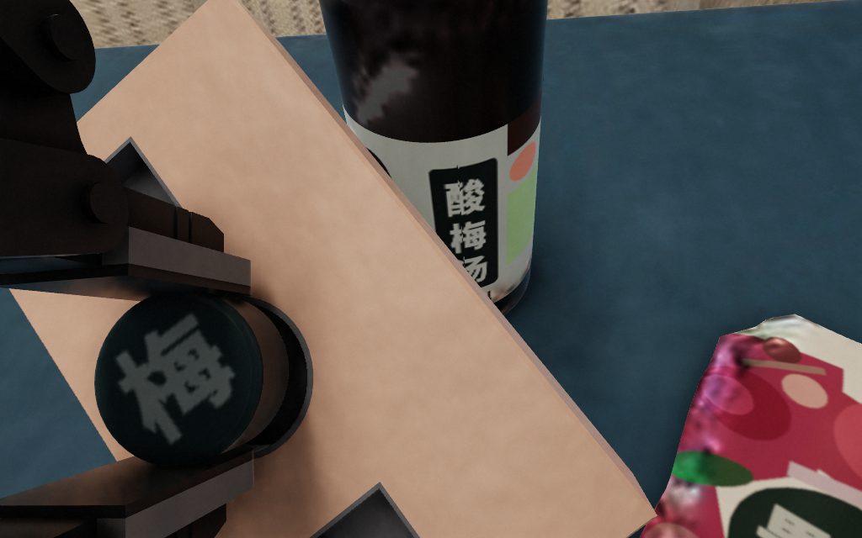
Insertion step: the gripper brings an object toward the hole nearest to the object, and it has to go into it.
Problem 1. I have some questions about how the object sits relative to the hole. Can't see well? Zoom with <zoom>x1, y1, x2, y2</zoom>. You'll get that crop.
<zoom>70, 200, 360, 490</zoom>
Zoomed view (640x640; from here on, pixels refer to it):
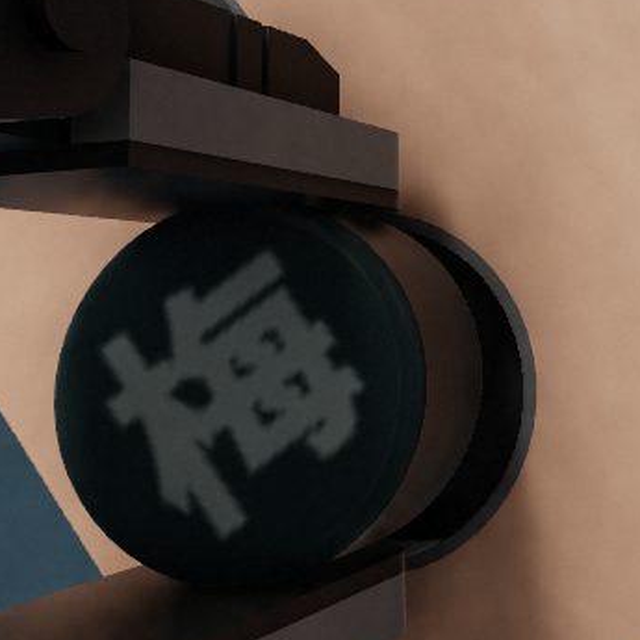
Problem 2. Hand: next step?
Swing the object's tail end 6.3 deg away from the viewer, pivoting on its leading end. Shift the object 1.8 mm toward the bottom of the picture and 1.3 mm toward the viewer. Then push it straight in.
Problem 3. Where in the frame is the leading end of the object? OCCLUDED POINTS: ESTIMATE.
(318, 380)
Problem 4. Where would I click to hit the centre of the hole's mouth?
(366, 392)
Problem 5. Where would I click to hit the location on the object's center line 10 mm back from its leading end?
(261, 387)
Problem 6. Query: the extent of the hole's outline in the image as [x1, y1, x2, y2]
[217, 226, 523, 562]
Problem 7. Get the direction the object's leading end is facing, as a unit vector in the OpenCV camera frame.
[0.08, 0.12, 0.99]
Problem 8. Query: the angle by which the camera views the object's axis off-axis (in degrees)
25.2
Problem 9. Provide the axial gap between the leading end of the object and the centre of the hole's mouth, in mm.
5.4
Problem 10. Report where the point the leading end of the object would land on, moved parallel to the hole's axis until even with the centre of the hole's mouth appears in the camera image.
(350, 374)
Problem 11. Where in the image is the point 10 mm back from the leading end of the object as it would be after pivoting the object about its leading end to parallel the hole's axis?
(249, 391)
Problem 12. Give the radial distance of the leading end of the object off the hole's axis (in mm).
2.3
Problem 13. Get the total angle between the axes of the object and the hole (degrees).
6.4
